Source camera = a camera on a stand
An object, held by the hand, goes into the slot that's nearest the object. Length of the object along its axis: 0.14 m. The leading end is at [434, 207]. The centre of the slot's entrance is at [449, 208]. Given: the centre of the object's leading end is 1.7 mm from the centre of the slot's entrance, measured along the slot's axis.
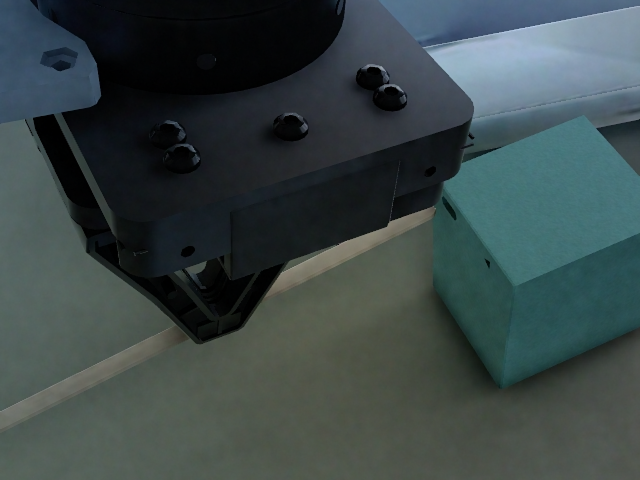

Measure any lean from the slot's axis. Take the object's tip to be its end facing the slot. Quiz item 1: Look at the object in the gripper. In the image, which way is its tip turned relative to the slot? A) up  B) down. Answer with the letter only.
A
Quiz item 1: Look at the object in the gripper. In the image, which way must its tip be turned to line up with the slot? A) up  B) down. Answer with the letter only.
B
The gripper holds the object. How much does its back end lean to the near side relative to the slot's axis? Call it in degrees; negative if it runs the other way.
+1.1
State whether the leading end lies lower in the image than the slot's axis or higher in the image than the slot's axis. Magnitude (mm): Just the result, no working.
higher, 1.7 mm
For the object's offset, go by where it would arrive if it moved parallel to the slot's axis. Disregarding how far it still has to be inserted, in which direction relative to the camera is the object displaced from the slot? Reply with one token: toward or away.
away
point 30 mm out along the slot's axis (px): [350, 248]
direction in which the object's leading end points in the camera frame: [0.88, -0.43, 0.20]
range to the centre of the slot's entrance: 26.2 cm
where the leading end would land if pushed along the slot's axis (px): [440, 205]
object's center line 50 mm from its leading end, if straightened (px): [271, 273]
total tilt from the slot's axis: 4.3°
